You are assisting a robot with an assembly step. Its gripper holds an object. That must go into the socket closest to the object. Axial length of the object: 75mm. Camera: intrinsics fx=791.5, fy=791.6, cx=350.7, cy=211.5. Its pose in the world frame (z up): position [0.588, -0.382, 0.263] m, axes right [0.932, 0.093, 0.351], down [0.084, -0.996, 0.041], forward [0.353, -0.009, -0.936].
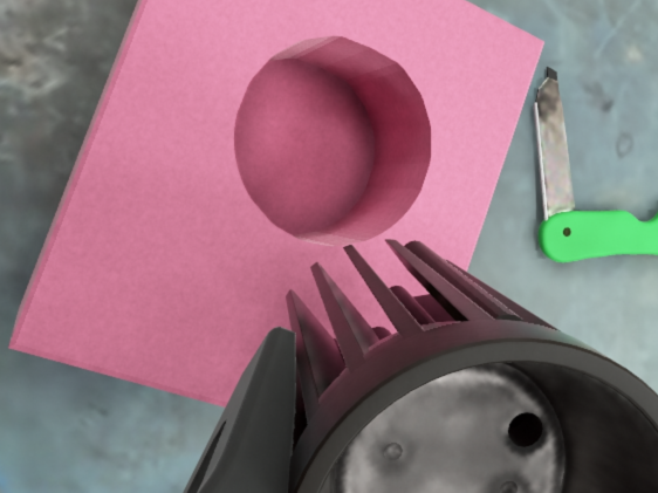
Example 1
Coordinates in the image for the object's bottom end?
(377, 341)
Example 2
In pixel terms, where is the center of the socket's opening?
(337, 141)
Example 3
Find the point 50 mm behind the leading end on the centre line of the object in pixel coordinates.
(441, 452)
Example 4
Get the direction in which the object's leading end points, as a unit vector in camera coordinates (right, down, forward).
[-0.15, -0.15, 0.98]
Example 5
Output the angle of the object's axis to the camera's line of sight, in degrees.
21°
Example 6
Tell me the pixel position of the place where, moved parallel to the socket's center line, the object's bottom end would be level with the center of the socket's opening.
(343, 324)
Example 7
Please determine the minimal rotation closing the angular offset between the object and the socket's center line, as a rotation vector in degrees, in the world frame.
[-8, 11, 0]
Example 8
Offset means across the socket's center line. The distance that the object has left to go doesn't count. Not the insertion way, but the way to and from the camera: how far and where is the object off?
9.9 mm too far from the camera
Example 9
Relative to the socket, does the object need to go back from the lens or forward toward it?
Forward toward the lens, 9.9 mm.
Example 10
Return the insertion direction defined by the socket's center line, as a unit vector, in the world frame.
[0.00, 0.00, -1.00]
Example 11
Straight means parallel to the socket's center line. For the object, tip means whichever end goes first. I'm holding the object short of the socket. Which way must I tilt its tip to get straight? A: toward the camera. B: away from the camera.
A
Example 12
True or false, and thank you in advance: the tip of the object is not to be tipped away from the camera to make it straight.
True
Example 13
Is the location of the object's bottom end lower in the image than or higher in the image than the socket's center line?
Lower
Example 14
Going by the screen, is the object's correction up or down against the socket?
The correction is up on the screen.
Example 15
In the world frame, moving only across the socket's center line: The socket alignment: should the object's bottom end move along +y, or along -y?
+y
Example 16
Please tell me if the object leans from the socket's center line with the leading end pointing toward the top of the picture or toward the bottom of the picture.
Up
